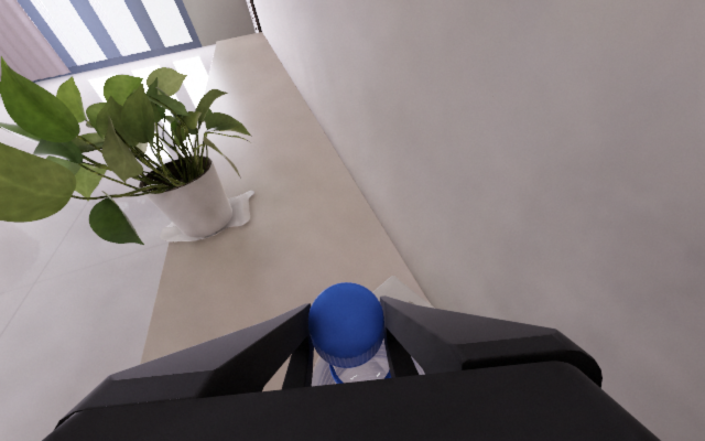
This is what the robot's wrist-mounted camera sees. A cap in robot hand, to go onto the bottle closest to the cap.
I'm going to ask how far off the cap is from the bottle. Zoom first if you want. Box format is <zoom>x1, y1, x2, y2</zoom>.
<zoom>270, 250, 430, 410</zoom>
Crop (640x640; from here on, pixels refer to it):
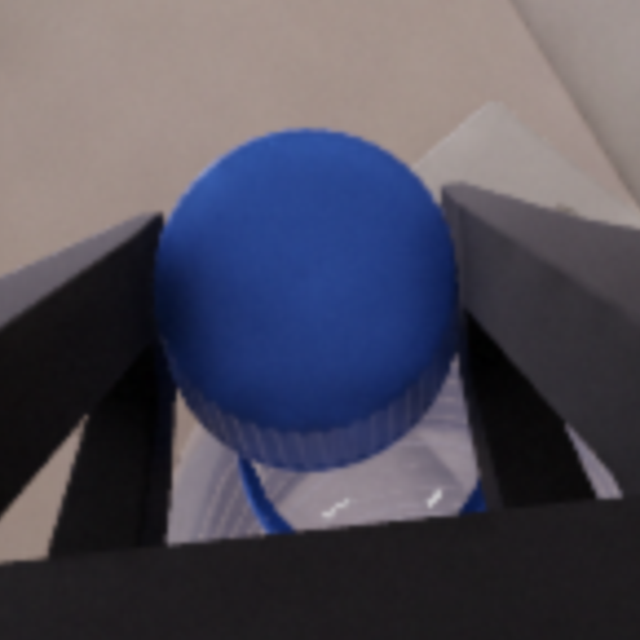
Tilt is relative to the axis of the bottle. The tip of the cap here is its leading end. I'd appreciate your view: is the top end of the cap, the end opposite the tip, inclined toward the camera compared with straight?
Yes
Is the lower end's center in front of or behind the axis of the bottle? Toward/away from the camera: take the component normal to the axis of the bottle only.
behind
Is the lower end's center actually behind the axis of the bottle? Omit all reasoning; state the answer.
yes
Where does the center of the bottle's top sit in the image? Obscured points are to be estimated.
[357, 381]
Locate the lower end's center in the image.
[311, 311]
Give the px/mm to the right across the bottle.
9.8
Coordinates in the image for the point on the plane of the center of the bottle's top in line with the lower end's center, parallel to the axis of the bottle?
[320, 341]
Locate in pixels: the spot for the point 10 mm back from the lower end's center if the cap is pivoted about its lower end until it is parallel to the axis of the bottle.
[296, 262]
